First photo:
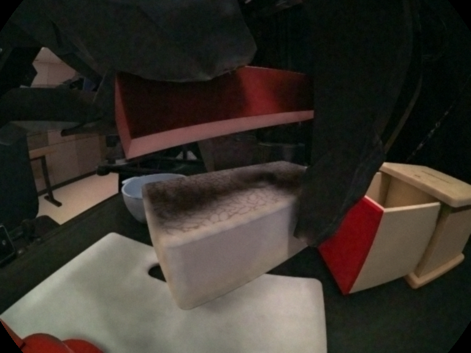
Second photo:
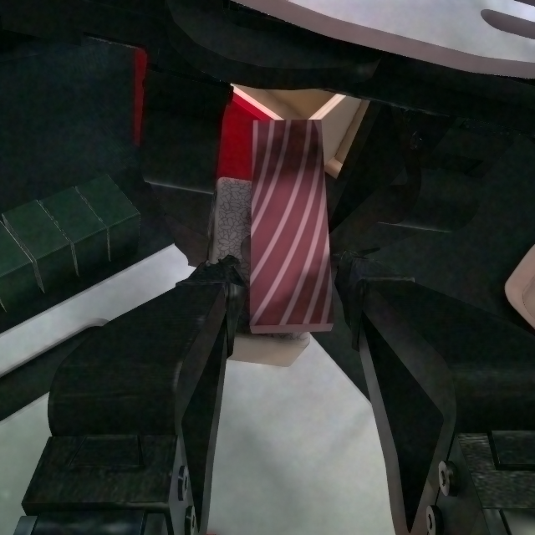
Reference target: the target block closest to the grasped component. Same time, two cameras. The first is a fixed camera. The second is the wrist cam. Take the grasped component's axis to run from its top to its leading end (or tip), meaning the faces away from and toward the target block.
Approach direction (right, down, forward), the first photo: [-0.02, 0.96, 0.29]
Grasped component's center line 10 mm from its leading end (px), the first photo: (256, 90)
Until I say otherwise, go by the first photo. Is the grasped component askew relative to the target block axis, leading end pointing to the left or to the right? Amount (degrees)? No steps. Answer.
16.8° right
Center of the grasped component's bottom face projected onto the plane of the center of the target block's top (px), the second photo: (276, 253)
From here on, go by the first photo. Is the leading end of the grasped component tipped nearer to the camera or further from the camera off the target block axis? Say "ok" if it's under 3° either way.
Nearer
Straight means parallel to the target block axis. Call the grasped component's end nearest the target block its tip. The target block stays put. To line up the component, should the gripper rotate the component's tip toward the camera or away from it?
Rotate the tip 6.4° away from the camera.
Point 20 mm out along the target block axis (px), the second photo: (275, 216)
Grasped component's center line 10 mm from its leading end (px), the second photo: (289, 212)
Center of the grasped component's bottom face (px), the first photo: (265, 122)
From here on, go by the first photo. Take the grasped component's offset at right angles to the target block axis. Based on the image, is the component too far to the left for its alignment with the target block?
No
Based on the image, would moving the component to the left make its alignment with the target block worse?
No
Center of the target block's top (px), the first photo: (254, 173)
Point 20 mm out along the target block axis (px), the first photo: (256, 112)
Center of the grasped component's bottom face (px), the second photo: (289, 226)
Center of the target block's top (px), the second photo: (262, 248)
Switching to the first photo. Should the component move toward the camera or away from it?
away
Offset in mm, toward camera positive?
4.9 mm
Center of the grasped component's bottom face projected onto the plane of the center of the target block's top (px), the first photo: (262, 178)
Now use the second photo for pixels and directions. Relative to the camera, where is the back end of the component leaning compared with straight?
Toward the camera
